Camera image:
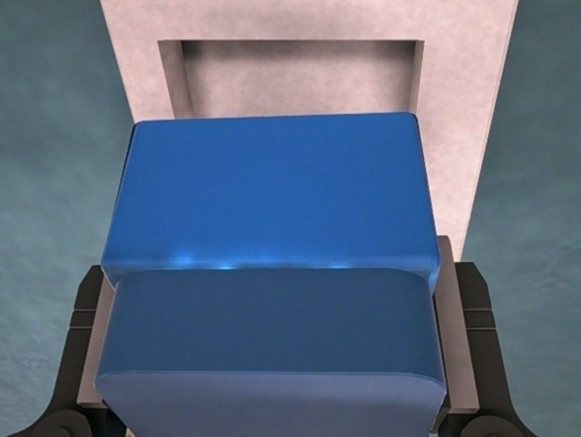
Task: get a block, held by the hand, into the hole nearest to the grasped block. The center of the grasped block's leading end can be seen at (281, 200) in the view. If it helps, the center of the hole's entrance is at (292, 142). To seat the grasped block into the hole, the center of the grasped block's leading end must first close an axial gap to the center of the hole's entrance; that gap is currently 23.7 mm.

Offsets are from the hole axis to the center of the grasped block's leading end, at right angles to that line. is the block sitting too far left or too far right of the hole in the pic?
too far left
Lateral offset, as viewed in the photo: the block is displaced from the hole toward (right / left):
Left
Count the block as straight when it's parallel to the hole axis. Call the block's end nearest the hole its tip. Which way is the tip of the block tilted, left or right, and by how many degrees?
Left, 6 degrees
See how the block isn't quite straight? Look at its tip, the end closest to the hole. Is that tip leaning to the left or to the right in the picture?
Left
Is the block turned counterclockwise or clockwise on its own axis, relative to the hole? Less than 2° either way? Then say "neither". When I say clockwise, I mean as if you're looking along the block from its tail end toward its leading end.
neither
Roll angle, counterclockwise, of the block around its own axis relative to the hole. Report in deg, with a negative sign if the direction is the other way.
0
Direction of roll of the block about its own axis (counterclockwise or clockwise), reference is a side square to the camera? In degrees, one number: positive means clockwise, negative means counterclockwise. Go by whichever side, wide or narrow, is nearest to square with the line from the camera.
-5
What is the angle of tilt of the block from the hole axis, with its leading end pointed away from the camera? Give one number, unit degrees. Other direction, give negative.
-7
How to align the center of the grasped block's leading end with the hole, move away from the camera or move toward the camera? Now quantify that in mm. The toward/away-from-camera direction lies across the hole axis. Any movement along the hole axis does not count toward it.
Away, 0.1 mm
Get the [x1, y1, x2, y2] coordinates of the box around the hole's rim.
[156, 39, 424, 226]
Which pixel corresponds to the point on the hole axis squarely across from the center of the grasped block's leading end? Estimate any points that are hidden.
(283, 201)
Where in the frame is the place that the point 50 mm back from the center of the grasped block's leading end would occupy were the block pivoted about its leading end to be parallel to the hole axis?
(254, 381)
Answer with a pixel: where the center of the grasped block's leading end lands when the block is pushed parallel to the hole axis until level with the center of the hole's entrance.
(290, 142)
